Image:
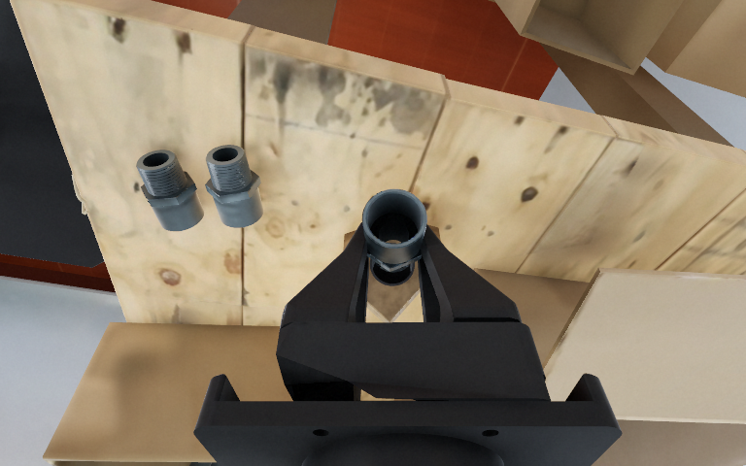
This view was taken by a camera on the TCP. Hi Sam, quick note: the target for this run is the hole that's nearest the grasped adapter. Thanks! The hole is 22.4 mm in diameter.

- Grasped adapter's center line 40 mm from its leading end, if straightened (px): (395, 220)

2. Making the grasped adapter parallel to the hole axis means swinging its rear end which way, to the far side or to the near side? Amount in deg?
Near side, 1 degree
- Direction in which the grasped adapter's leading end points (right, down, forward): [0.03, 0.37, 0.93]
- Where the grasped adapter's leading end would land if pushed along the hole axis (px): (391, 268)
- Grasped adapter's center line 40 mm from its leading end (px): (394, 219)

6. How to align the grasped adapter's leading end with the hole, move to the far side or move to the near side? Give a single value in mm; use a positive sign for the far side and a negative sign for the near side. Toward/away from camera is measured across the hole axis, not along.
3
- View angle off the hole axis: 17 degrees
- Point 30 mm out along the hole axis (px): (393, 246)
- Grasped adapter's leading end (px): (393, 252)
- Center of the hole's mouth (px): (392, 264)
